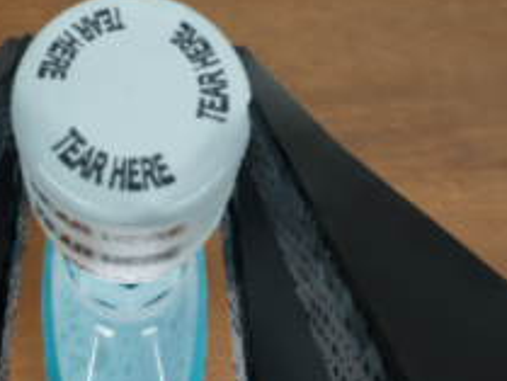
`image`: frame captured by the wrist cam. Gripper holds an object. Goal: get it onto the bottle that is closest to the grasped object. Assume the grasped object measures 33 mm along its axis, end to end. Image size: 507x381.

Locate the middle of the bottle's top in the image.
(126, 217)
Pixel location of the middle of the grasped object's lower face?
(127, 174)
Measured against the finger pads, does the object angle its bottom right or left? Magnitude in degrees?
1 degree left
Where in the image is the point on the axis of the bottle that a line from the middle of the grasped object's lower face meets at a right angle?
(128, 176)
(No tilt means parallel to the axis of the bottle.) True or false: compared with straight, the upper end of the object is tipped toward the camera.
True
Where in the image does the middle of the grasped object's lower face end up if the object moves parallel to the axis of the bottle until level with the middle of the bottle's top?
(125, 215)
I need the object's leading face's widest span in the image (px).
199
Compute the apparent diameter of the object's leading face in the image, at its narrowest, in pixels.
186
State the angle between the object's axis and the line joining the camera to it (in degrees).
18
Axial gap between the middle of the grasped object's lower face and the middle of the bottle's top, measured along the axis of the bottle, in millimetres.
20.9 mm
